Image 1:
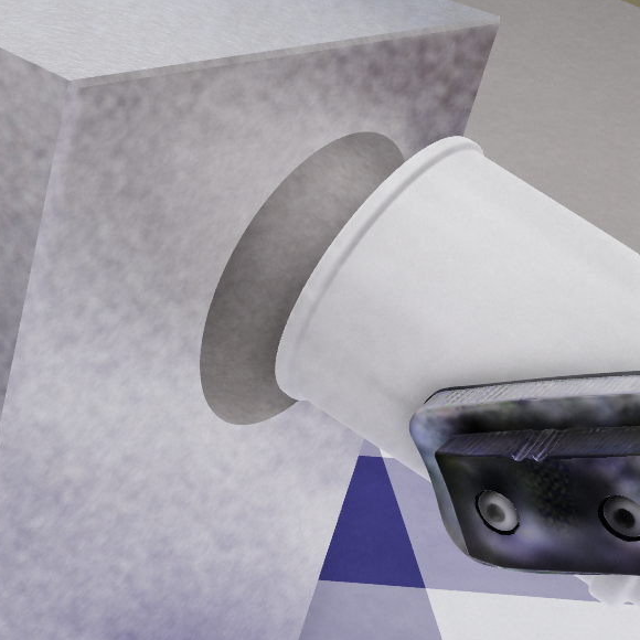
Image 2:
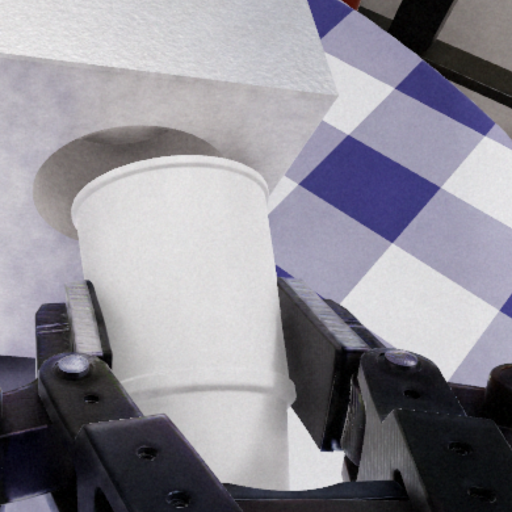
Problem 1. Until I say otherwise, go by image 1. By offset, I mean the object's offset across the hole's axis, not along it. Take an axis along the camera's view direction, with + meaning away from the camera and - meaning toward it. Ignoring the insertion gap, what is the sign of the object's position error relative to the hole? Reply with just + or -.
+
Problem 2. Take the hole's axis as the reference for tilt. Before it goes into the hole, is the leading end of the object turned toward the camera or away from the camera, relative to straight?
toward
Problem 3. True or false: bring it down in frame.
True
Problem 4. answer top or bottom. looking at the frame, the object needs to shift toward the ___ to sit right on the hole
bottom
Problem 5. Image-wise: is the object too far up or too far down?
Too far up
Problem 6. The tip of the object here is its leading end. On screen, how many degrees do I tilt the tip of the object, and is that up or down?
6.7°, down
